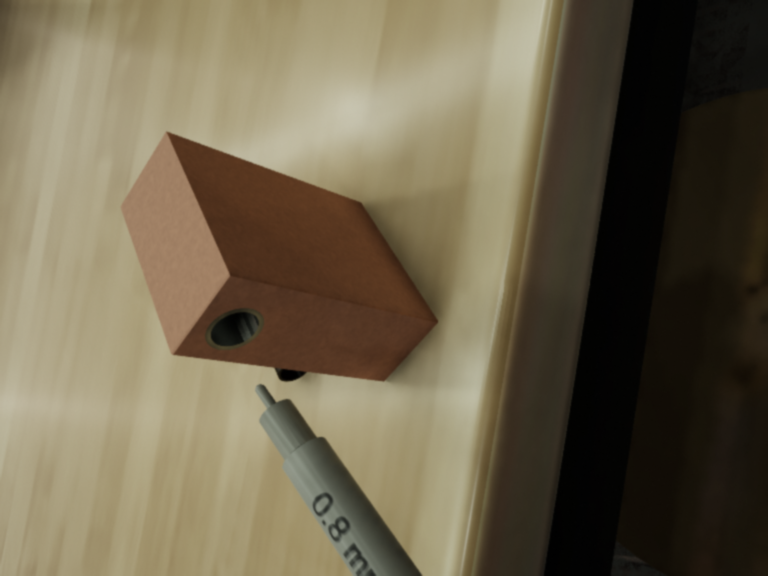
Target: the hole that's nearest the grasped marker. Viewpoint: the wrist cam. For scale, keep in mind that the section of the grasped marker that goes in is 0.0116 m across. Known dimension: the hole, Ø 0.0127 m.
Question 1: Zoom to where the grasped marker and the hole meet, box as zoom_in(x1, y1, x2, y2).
zoom_in(90, 210, 430, 550)
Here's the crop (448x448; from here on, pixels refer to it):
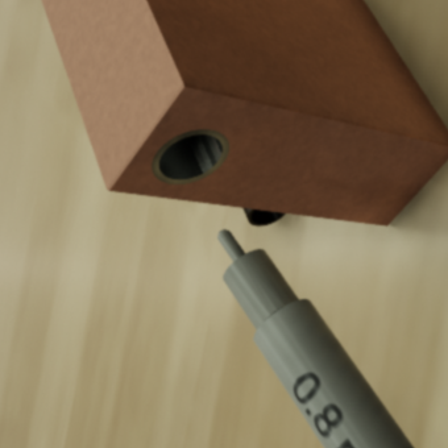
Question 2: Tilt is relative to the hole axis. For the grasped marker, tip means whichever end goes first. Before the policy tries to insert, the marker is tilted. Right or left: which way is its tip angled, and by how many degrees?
Left, 10 degrees
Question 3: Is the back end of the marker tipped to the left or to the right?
right
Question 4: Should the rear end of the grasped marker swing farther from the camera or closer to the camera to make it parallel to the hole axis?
Closer
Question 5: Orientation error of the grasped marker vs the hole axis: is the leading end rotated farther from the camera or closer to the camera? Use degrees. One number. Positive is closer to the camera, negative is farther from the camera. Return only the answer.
7
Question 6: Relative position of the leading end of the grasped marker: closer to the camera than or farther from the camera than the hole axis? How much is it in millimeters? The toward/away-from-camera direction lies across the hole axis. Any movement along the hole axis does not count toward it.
Closer, 2 mm
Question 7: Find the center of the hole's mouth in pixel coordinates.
[191, 157]
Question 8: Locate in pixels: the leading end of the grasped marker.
[221, 231]
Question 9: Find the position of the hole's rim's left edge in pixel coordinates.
[160, 170]
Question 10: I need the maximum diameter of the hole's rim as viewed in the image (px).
67 px
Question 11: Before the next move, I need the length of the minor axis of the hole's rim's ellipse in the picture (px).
40 px
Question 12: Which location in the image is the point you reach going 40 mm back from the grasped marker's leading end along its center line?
[346, 414]
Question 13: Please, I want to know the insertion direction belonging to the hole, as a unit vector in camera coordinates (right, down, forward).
[-0.42, -0.69, 0.58]
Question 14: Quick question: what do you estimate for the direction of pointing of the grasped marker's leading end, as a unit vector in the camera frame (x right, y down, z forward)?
[-0.58, -0.69, 0.44]
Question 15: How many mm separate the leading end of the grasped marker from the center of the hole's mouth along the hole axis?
20 mm
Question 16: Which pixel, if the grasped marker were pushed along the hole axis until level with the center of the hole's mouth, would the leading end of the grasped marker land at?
[187, 150]
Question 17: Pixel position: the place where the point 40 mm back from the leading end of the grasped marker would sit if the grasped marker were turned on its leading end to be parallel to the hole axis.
[304, 428]
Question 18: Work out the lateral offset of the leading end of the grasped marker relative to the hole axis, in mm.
2 mm
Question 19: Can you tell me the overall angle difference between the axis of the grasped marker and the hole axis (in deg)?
12 degrees
